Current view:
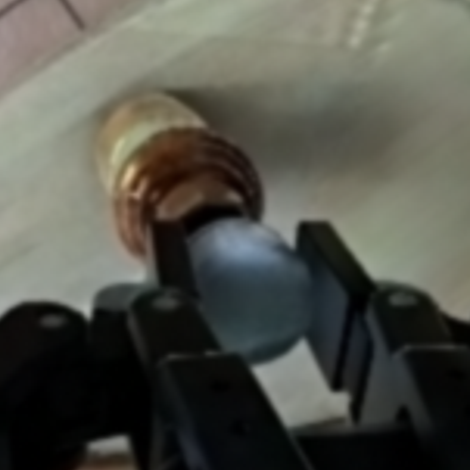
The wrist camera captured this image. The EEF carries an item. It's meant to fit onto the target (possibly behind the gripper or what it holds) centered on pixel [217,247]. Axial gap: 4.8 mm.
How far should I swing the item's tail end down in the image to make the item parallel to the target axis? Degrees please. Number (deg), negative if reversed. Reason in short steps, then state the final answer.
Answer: Leading end at (234, 282)
20 mm back along its center line: (251, 304)
If it were straight, that would be at (254, 314)
The difference has a component of 9.4 px up in the image
At about 4.59 px/mm, that's 9.4 / 4.59 = 2.0 mm
Its tail end leans asin(2.0 / 20) = 6° that way, so its leading end points down in the image
Answer: +6

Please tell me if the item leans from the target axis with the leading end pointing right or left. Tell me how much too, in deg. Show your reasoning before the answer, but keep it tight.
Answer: Leading end at (234, 282)
20 mm back along its center line: (251, 304)
If it were straight, that would be at (254, 314)
The difference has a component of 3.1 px left
At about 4.79 px/mm, that's 3.1 / 4.79 = 0.6 mm
Its tail end leans asin(0.6 / 20) = 2° that way, so its leading end points right
Answer: 2° right

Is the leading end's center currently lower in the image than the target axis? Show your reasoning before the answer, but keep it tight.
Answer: Leading end at (234, 282), target at (217, 247)
Gap along the axis ≈ 4.8 mm
Pushed straight on, it lands at (229, 275)
Its miss has a component of 28.3 px down in the image
Scale that way ≈ 4.11 px/mm
Offset = 28.3 / 4.11 = 6.9 mm
Answer: Yes

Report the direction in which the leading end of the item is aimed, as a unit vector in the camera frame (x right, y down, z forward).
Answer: [-0.04, -0.09, 1.00]
